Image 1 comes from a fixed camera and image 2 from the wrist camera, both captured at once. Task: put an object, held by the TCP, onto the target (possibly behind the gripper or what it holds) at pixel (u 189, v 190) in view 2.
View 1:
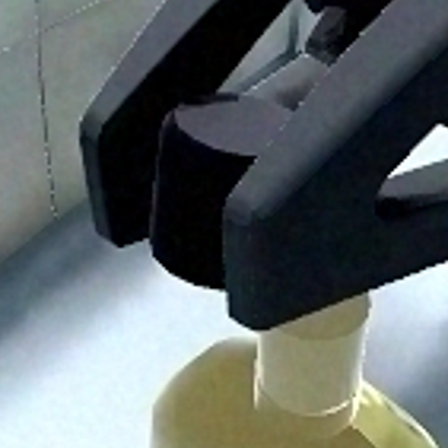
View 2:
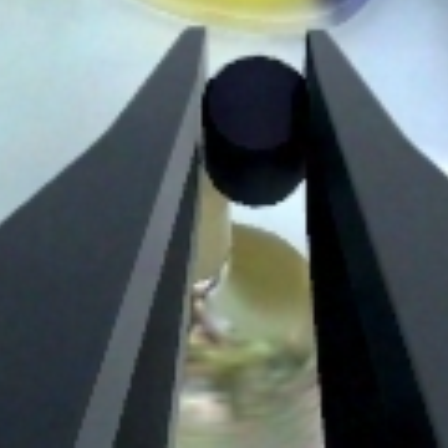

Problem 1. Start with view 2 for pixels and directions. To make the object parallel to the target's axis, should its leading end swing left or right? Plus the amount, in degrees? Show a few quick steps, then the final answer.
Leading end at x=256, y=153
10 mm back along its center line: x=257, y=116
If it were straight, that would be at x=257, y=104
The difference has a component of 0.8 px left
At about 7.36 px/mm, that's 0.8 / 7.36 = 0.1 mm
Its back end leans asin(0.1 / 10) = 1° that way, so its leading end points right
Answer: Left, 1 degree
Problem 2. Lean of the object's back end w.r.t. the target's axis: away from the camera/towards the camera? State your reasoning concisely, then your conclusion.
If it were straight, the object would be seen about 37° from end-on
It's seen about 27° from end-on
Its back end leans 37 - 27 = 10° towards the camera, so its leading end points away from the camera
Answer: Towards
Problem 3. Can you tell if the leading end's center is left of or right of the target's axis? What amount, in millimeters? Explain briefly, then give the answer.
Leading end at x=256, y=153, target at x=189, y=190
Gap along the axis ≈ 3.4 mm
Pushed straight on, it lands at x=255, y=169
Its miss has a component of 66.1 px right
Scale that way ≈ 7.02 px/mm
Offset = 66.1 / 7.02 = 9.4 mm
Answer: Right, 9.4 mm
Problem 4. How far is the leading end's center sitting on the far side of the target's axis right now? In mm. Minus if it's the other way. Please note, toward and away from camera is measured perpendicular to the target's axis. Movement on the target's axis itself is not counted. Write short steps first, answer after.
View 2: leading end at x=256, y=153, target at x=189, y=190
View 1: leading end at x=222, y=250, target at x=314, y=298
Let g be the gap along the axis, d the offset away from view 2's camera, and s the offset to the right in view 2
s ≈ 9.4 mm
In view 2 it looks 3.8 mm out along the axis: 0.58 g + 0.81 d - 0.05 s = 3.8
In view 1 it looks 3.7 mm out along the axis: 0.71 g - 0.62 d + 0.33 s = 3.7
Solving: g = 3.4 mm, d = 2.9 mm
Answer: +2.9
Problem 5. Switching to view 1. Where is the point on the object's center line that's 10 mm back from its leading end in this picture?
x=236, y=161
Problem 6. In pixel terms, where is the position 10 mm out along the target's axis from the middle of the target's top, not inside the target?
x=322, y=221
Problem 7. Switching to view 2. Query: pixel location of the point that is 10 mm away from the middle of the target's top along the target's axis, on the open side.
x=188, y=141
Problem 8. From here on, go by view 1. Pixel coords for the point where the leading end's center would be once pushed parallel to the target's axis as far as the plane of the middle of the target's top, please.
x=222, y=275
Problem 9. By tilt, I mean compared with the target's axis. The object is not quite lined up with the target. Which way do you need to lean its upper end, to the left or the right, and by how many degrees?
To the left, 6°
